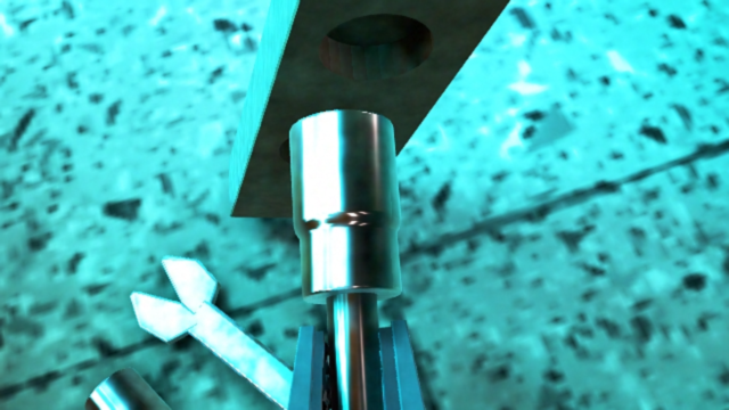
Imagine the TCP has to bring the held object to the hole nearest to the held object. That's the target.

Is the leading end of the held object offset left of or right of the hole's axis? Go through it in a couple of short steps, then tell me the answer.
Leading end at (341, 129), hole at (376, 49)
Gap along the axis ≈ 15.3 mm
Pushed straight in, it lands at (336, 76)
Its miss has a component of 42.1 px left
Scale that way ≈ 3.99 px/mm
Offset = 42.1 / 3.99 = 10.6 mm
So: left
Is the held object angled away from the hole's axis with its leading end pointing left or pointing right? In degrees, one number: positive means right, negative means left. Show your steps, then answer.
Leading end at (341, 129)
50 mm back along its center line: (354, 330)
If it were straight, that would be at (358, 327)
The difference has a component of 4.8 px left
At about 4.38 px/mm, that's 4.8 / 4.38 = 1.1 mm
Its rear end leans asin(1.1 / 50) = 1° that way, so its leading end points right
So: 1
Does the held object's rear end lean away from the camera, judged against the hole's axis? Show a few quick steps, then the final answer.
If it were straight, the held object would be seen about 63° from end-on
It's seen about 68° from end-on
Its rear end leans 68 - 63 = 5° away from the camera, so its leading end points toward the camera
So: yes
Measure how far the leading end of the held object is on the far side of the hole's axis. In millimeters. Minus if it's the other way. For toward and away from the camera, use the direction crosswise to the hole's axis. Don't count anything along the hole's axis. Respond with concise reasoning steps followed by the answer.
Leading end at (341, 129), hole at (376, 49)
Gap along the axis ≈ 15.3 mm
Pushed straight in, it lands at (336, 76)
Its miss has a component of 23.0 px away from the camera
Scale that way ≈ 2.18 px/mm
Offset = 23.0 / 2.18 = 10.6 mm
So: 10.6
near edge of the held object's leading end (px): (337, 108)
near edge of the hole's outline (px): (374, 14)
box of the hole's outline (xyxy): [318, 13, 434, 80]
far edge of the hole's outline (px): (377, 79)
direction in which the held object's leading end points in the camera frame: [-0.07, -0.96, 0.27]
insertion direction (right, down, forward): [-0.09, -0.93, 0.37]
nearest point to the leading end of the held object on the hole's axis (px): (382, 104)
